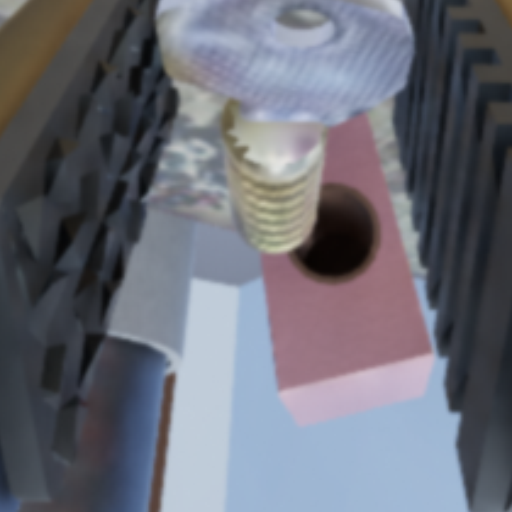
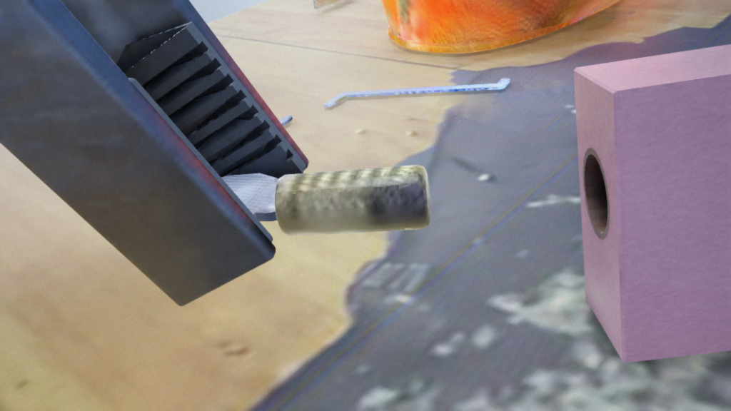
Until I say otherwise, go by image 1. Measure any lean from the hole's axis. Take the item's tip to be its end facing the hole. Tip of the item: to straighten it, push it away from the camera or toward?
Toward
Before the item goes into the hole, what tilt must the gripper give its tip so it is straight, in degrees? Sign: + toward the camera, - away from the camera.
+2.4°
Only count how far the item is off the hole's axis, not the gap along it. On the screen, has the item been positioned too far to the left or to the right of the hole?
It has been positioned too far to the left.
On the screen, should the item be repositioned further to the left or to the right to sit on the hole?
It should be repositioned further to the right.
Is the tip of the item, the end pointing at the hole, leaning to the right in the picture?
No
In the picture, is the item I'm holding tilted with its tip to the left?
Yes
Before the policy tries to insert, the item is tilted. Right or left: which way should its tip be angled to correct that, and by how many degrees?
Right, 6.6 degrees
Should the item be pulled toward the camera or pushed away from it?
pushed
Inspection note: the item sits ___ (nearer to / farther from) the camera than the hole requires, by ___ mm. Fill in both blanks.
Nearer to, 7 mm
